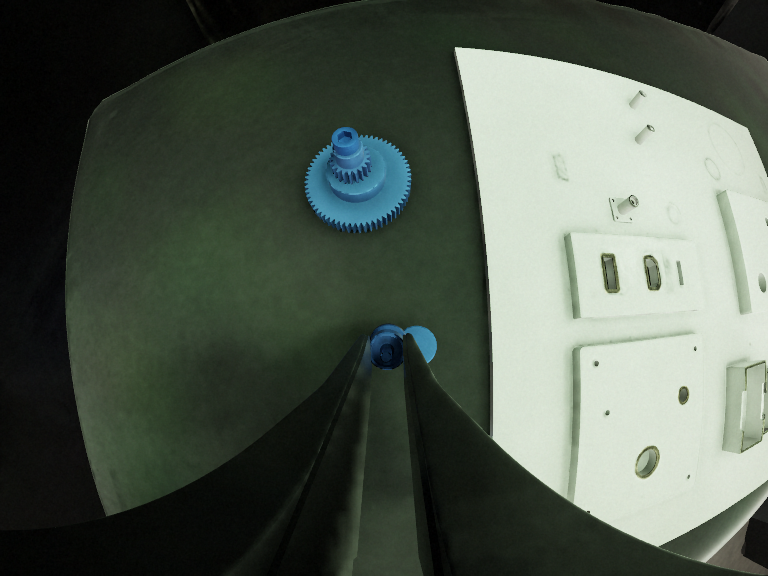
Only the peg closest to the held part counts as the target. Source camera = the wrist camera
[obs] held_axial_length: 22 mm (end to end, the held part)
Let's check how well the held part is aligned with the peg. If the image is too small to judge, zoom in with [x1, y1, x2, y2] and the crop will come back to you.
[330, 270, 470, 410]
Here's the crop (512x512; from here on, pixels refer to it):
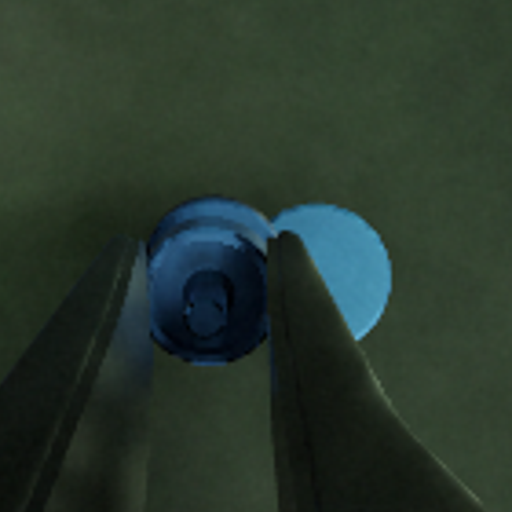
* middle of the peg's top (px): (316,277)
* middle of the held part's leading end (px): (214,262)
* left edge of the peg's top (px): (240,278)
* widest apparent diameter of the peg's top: 151 px
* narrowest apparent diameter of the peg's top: 148 px
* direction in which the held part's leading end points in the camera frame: [0.05, -0.07, 1.00]

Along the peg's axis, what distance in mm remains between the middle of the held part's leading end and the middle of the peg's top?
Unclear from nearly end-on: roughly 0 to 8 mm. A look from the side would settle it.
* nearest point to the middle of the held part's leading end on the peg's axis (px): (318,277)
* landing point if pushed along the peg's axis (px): (214,263)
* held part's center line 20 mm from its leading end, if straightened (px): (209,253)

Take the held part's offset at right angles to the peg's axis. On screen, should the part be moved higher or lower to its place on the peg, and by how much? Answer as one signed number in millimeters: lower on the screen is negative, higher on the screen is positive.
-1.6 mm

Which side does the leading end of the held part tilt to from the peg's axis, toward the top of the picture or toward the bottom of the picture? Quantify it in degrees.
up, 15 degrees

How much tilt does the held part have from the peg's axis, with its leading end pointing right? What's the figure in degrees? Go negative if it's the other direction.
1
